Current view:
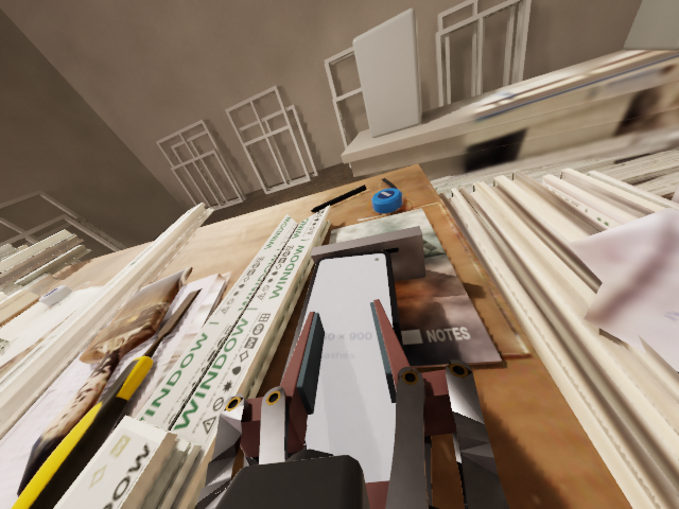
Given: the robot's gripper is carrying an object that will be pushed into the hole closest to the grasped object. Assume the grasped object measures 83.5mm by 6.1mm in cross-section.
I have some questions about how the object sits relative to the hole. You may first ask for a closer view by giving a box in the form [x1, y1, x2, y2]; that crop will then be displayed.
[150, 129, 530, 509]
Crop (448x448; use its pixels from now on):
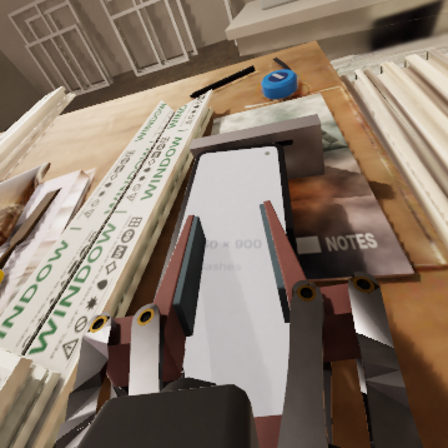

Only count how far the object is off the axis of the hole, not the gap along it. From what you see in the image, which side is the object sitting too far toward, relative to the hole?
The left

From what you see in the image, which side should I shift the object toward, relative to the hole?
The right

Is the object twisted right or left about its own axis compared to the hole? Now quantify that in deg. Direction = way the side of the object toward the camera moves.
right, 5 deg

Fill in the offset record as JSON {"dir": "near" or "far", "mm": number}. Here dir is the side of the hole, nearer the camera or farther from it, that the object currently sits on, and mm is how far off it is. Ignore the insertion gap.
{"dir": "near", "mm": 6.2}

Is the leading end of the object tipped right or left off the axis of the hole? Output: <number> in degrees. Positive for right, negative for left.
1

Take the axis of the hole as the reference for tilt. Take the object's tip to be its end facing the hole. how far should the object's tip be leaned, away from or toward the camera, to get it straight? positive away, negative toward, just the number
-2°

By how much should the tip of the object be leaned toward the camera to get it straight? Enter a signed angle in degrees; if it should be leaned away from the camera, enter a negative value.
2°
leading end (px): [238, 148]
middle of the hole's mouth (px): [250, 149]
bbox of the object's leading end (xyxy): [203, 141, 275, 153]
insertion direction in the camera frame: [0.09, -0.66, 0.74]
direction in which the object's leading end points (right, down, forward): [0.11, -0.63, 0.77]
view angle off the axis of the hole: 42 deg
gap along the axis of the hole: 5.7 mm
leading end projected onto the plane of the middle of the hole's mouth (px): [238, 144]
